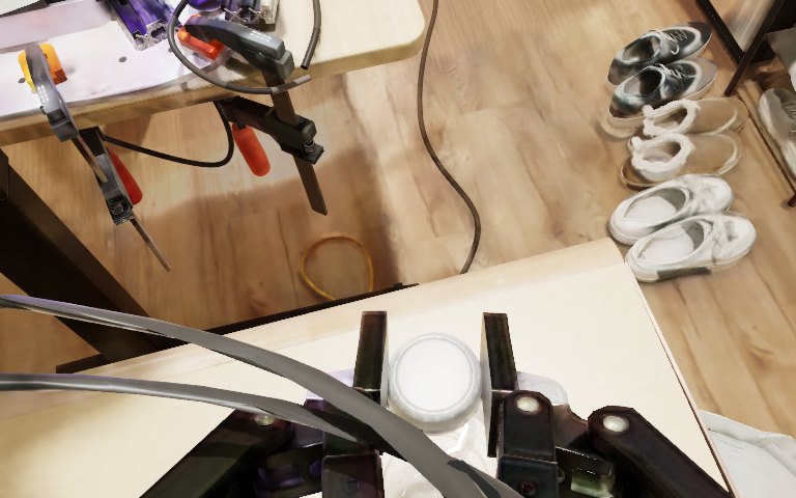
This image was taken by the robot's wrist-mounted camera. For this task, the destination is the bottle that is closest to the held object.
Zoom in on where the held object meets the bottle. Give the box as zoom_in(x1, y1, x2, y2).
zoom_in(310, 288, 520, 498)
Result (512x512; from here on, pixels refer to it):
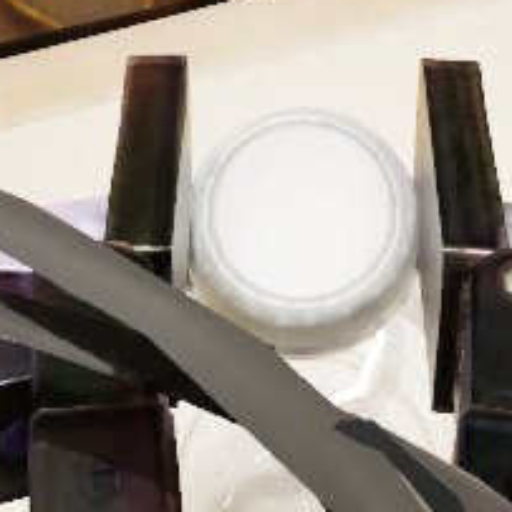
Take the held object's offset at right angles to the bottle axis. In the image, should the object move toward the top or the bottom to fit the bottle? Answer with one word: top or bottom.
top
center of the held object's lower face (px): (300, 237)
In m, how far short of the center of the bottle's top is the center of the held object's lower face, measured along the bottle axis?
Unclear when looking along the axis: probably 0.0430 to 0.0710 m. A side view would settle it.
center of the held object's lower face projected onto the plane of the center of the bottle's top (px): (301, 359)
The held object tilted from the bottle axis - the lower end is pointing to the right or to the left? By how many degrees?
left, 1°
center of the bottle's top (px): (305, 333)
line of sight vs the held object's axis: 15°
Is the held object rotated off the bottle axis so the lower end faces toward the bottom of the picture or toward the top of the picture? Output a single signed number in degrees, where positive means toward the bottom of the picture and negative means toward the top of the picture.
-1
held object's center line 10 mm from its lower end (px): (301, 213)
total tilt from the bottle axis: 2°
